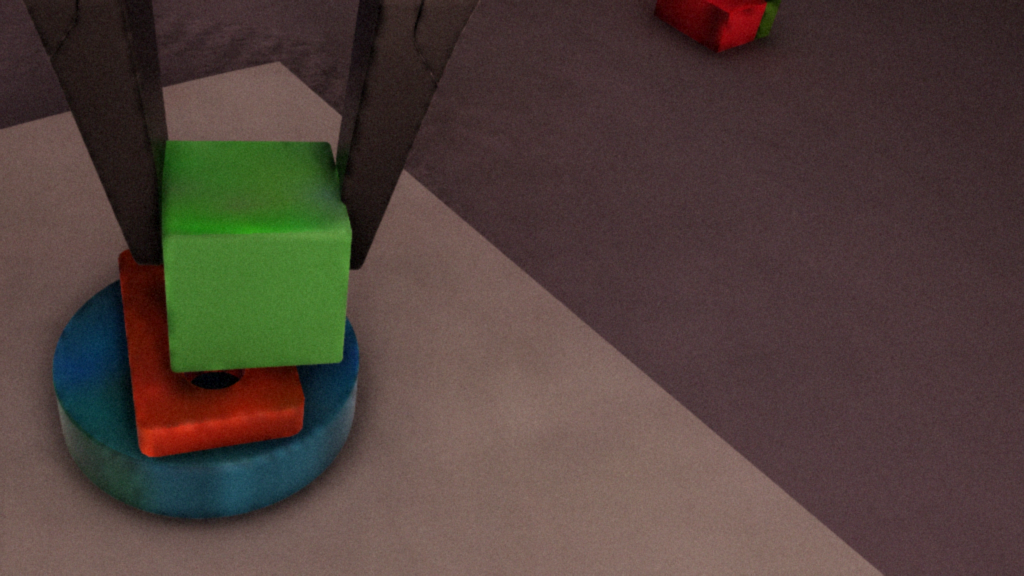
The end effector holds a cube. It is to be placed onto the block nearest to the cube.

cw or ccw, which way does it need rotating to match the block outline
ccw
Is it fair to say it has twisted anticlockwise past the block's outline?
No
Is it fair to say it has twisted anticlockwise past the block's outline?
No
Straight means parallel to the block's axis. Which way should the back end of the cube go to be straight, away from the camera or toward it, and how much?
Toward the camera, 4 degrees.
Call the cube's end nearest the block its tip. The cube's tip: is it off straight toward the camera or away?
Toward, by 4°.
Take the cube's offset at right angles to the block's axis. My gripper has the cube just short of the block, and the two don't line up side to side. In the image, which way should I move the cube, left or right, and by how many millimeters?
Left, 8 mm
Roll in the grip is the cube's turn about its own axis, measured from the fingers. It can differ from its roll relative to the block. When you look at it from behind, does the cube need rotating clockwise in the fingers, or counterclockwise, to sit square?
clockwise
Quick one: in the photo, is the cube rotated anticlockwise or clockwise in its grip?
It's rotated anticlockwise in its grip.
